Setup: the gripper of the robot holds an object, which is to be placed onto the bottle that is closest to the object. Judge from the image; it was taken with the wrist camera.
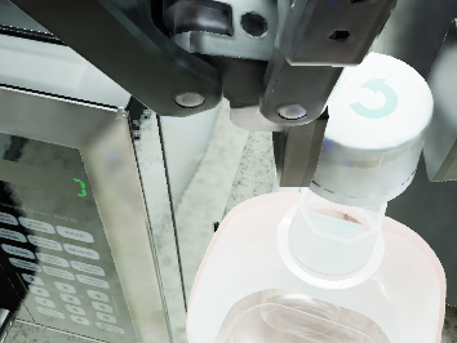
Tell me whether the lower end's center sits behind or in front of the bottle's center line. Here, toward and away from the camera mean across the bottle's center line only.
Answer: In front
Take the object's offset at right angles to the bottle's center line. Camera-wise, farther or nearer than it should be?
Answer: Nearer
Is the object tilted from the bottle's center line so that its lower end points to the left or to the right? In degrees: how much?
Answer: Right, 1°
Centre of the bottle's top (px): [342, 204]
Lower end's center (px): [353, 156]
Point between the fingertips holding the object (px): [363, 147]
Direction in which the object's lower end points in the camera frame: [0.04, 0.58, 0.82]
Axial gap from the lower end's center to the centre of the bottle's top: 25.5 mm
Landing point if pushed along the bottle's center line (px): [340, 209]
